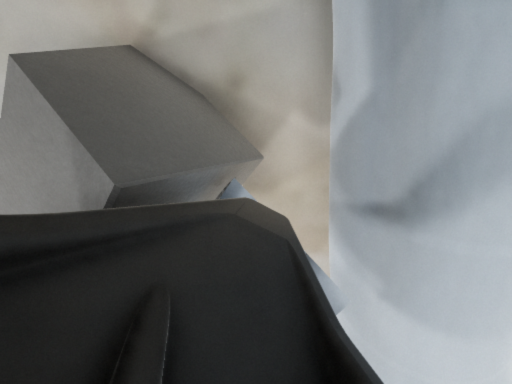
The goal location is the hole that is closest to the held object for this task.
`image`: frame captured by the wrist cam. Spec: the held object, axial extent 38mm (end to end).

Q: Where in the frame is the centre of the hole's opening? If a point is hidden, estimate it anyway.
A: (215, 200)
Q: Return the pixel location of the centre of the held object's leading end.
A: (215, 202)
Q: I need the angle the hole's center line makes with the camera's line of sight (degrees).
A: 75°
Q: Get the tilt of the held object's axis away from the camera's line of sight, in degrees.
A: 69°
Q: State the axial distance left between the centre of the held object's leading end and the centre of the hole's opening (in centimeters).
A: 0.3 cm
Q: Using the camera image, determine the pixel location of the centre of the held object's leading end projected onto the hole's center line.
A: (221, 207)
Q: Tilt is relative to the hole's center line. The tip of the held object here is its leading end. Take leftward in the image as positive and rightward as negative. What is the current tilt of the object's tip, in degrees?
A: -3°
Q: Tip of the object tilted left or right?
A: Right
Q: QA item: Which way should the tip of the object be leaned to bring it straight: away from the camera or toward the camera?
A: The tip should be leaned 6° toward the camera.
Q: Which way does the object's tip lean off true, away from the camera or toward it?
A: Away
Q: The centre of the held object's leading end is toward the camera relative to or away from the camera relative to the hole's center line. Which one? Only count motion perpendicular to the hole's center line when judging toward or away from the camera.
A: toward
